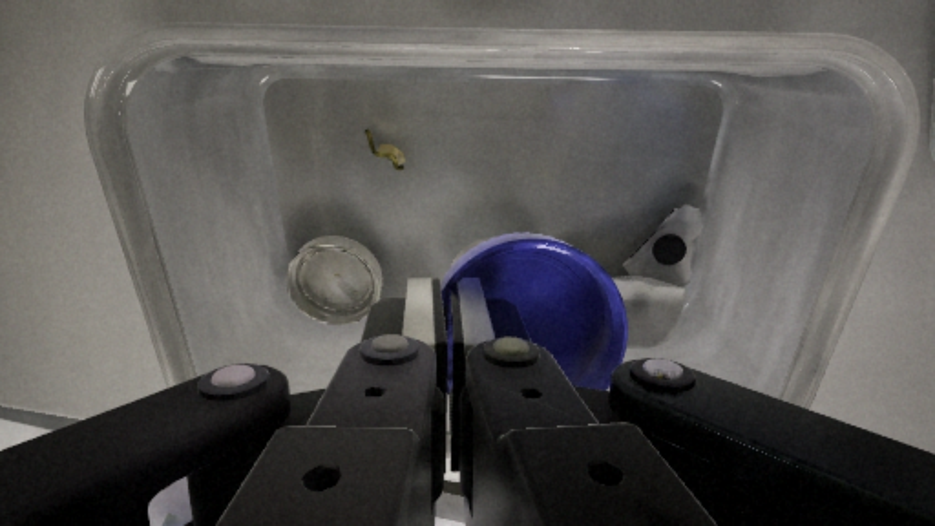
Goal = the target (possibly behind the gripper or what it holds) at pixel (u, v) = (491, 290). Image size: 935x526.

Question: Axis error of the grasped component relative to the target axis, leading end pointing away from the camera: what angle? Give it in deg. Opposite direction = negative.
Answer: +17
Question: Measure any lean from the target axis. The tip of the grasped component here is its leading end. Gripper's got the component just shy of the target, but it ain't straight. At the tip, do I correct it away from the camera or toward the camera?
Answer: Toward
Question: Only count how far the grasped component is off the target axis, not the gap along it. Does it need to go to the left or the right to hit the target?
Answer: left
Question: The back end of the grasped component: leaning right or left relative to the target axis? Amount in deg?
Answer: right, 7 degrees
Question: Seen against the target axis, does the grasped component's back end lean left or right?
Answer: right
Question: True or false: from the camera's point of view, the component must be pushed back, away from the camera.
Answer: False
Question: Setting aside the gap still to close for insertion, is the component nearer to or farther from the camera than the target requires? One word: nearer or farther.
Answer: farther
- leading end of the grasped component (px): [520, 321]
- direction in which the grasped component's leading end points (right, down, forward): [-0.07, -0.19, 0.98]
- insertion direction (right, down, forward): [0.02, -0.48, 0.88]
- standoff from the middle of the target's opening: 10.5 mm
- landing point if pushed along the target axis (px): [517, 296]
